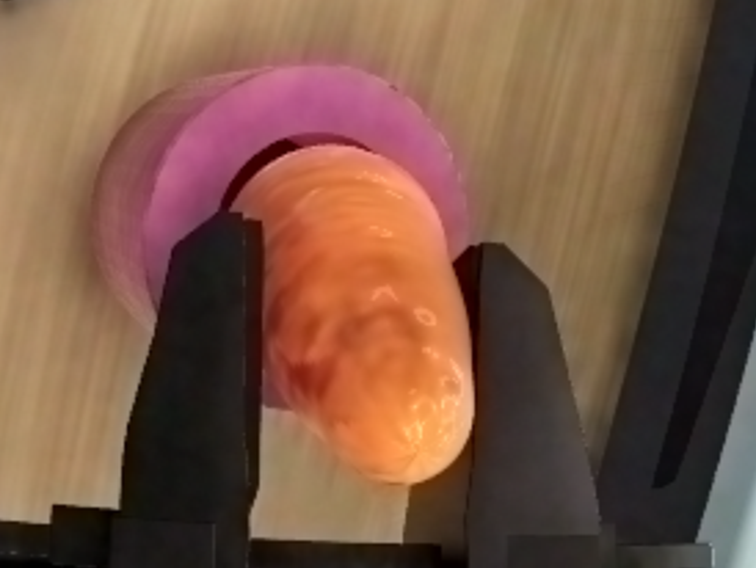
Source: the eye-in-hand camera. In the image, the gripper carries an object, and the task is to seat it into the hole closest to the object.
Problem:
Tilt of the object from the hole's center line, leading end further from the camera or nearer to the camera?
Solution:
further
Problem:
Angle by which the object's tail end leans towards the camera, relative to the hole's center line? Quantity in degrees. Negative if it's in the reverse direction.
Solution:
+9
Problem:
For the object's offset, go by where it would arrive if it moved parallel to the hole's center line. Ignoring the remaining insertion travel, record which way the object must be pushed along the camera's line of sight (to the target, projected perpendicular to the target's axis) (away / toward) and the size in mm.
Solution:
Away, 5.6 mm
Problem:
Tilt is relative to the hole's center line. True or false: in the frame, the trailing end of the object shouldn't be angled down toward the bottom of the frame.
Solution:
True
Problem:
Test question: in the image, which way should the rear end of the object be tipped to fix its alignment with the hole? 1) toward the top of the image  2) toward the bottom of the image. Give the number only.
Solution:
1
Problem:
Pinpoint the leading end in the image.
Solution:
[325, 244]
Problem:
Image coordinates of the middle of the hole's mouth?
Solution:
[316, 239]
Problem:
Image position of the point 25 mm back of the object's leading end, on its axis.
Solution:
[355, 312]
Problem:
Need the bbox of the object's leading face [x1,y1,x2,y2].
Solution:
[221, 143, 426, 339]
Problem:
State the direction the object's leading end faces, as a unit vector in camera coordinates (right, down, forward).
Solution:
[-0.24, -0.37, 0.90]
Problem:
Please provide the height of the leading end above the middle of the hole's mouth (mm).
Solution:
17.1
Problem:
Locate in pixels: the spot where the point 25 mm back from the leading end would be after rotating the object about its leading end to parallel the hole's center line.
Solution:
[399, 266]
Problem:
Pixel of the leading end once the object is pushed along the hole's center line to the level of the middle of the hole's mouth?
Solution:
[285, 232]
